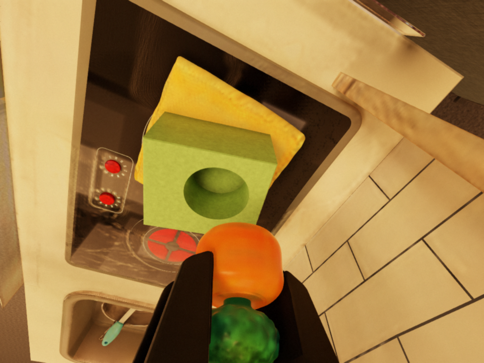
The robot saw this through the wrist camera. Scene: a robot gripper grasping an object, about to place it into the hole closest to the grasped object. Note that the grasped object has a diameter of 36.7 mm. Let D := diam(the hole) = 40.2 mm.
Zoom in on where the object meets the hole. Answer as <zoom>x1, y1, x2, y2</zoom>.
<zoom>130, 70, 420, 360</zoom>
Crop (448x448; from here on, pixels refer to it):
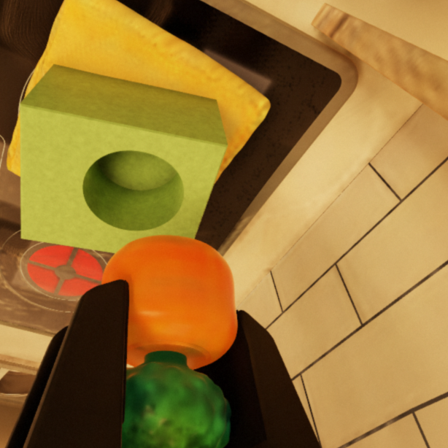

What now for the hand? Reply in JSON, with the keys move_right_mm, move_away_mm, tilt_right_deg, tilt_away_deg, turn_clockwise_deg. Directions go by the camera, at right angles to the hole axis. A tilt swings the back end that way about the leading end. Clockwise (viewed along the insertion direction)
{"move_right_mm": -13.7, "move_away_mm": 7.2, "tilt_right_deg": 0, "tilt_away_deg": -11, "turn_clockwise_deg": 0}

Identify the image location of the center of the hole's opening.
(133, 193)

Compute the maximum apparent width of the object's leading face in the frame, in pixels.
115

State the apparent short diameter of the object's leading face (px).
60

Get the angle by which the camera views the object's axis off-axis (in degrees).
59.3

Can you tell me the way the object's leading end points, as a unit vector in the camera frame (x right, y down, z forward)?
[0.02, -0.71, 0.71]

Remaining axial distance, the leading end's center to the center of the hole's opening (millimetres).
42 mm

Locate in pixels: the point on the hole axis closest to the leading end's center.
(121, 279)

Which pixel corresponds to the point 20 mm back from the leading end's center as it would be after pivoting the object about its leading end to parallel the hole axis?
(167, 328)

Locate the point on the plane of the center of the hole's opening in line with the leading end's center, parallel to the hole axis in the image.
(169, 181)
